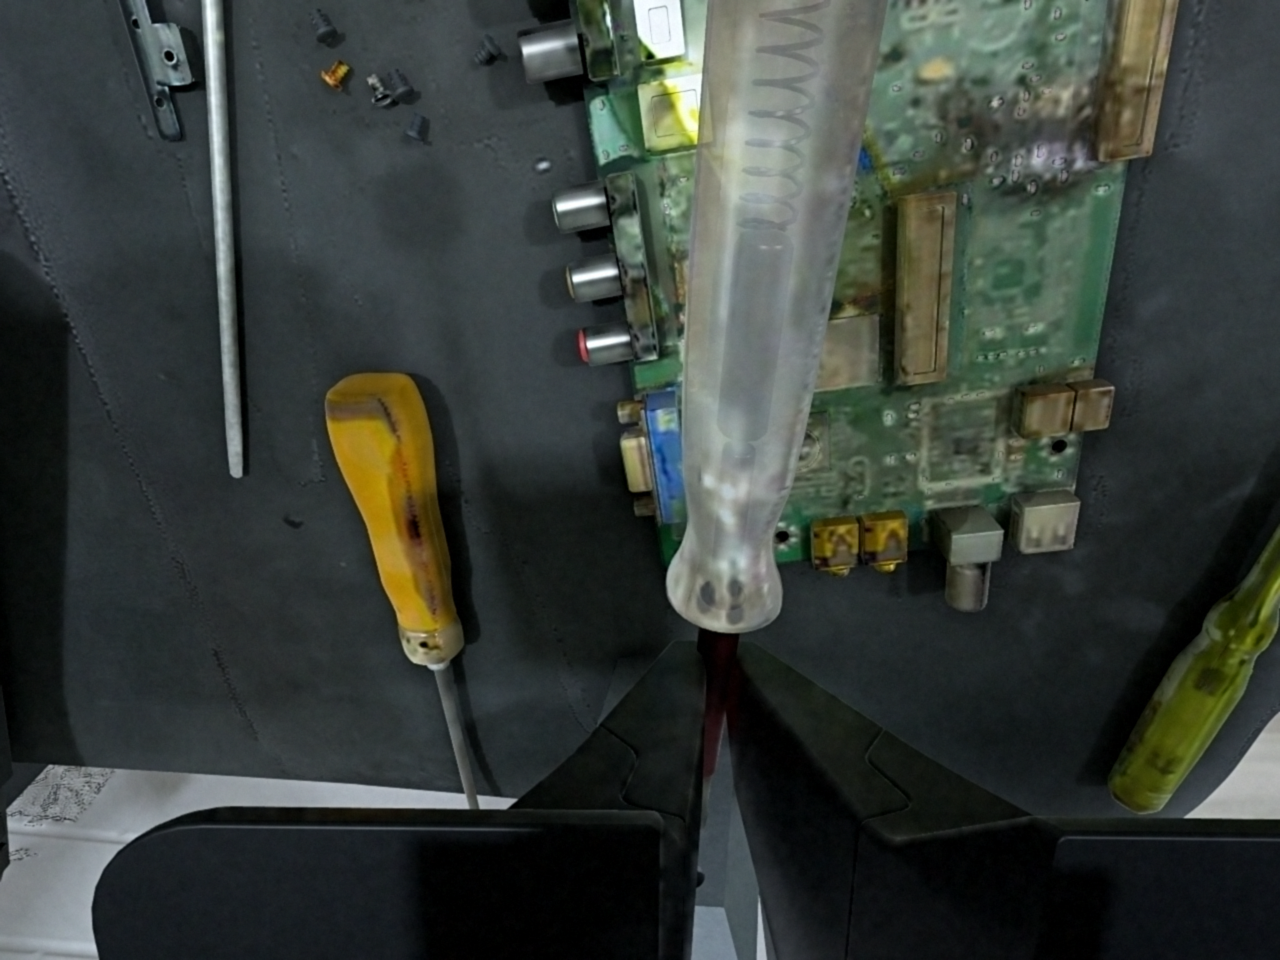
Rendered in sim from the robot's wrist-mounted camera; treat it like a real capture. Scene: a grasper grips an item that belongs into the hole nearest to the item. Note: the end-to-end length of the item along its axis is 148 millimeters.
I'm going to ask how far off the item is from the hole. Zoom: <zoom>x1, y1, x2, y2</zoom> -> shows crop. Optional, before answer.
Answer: <zoom>510, 670, 800, 960</zoom>
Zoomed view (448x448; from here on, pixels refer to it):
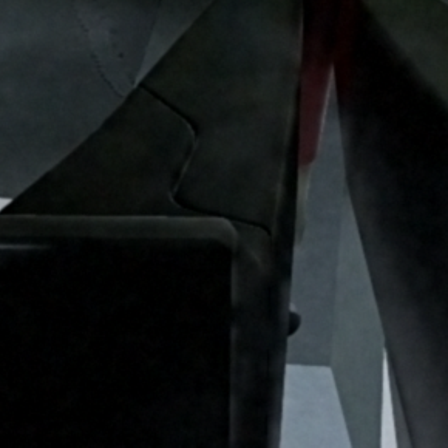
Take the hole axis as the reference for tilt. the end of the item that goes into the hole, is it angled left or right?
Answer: left
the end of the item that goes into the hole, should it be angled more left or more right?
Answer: right
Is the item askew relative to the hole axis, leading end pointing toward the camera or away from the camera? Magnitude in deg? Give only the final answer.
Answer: Away, 13.8°
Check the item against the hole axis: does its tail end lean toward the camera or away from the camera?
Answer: Toward
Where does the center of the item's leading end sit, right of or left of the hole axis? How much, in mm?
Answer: Right, 3 mm
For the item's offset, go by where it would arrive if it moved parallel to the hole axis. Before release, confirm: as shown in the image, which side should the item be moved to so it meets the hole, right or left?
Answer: Left
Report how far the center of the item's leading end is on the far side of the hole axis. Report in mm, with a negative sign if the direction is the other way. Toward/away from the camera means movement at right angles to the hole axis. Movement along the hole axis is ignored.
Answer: -1
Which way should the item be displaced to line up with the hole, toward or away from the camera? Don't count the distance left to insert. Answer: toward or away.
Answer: away
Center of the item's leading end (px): (286, 249)
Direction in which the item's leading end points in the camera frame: [-0.01, 0.78, 0.62]
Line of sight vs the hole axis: 33.7°
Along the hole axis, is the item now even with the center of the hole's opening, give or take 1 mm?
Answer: No
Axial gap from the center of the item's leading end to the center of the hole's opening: 14 mm
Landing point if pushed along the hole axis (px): (304, 315)
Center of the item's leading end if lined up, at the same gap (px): (259, 252)
